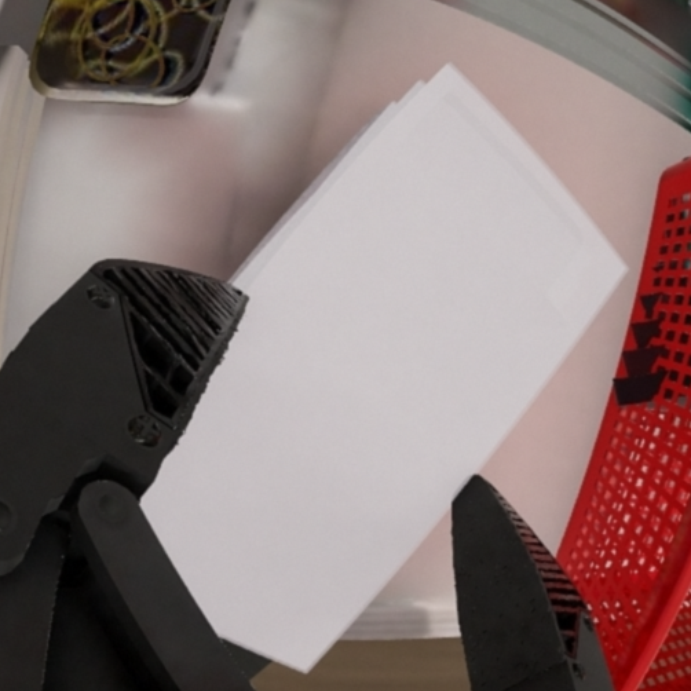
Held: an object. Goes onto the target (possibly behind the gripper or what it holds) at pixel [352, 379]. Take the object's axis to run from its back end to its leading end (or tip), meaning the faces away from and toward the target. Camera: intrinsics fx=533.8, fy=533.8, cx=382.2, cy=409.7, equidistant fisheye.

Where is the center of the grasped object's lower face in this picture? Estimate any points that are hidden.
[366, 398]
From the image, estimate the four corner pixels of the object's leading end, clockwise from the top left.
[446, 63], [625, 268], [305, 669], [69, 553]
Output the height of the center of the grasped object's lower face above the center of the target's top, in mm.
21.5
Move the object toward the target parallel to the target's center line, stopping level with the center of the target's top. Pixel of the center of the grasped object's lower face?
[349, 379]
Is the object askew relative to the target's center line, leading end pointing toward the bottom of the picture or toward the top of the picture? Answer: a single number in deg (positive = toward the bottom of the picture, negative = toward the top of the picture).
+1.3
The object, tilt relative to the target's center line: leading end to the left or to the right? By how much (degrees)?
1.7° left
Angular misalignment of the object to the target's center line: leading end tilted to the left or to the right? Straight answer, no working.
Left
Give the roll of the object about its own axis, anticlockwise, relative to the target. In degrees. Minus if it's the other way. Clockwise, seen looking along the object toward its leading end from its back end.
-1.1
